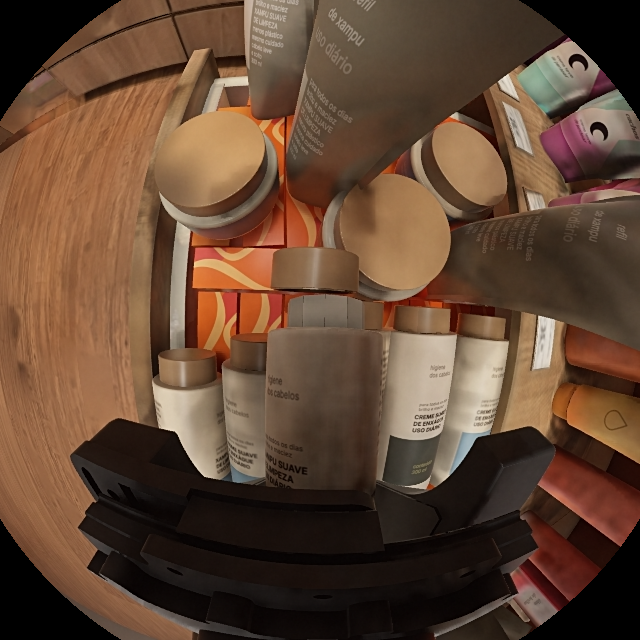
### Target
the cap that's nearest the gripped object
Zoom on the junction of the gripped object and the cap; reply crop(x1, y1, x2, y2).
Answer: crop(190, 200, 480, 490)
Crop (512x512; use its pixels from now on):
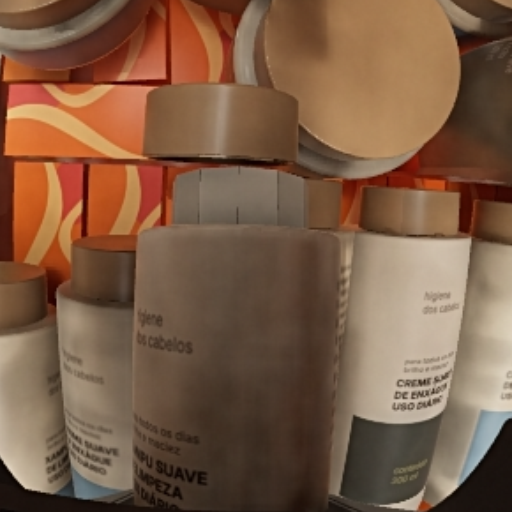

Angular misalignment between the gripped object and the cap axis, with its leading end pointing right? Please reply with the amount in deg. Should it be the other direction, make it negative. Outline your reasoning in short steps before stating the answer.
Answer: Leading end at (240, 183)
50 mm back along its center line: (235, 356)
If it were straight, that would be at (232, 346)
The difference has a component of 2.9 px right
At about 3.36 px/mm, that's 2.9 / 3.36 = 0.9 mm
Its back end leans asin(0.9 / 50) = 1° that way, so its leading end points left
=> -1

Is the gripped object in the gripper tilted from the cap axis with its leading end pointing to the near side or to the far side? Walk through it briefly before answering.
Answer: If it were straight, the gripped object would be seen about 90° from end-on
It's seen about 77° from end-on
Its back end leans 90 - 77 = 13° to the near side, so its leading end points to the far side
=> far side

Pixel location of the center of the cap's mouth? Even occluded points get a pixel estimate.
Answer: (219, 161)

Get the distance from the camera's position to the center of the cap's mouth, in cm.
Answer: 13.5 cm

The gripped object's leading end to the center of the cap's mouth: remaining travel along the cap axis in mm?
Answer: 6.3 mm

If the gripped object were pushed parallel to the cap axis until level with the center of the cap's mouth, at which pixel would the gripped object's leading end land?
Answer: (241, 162)
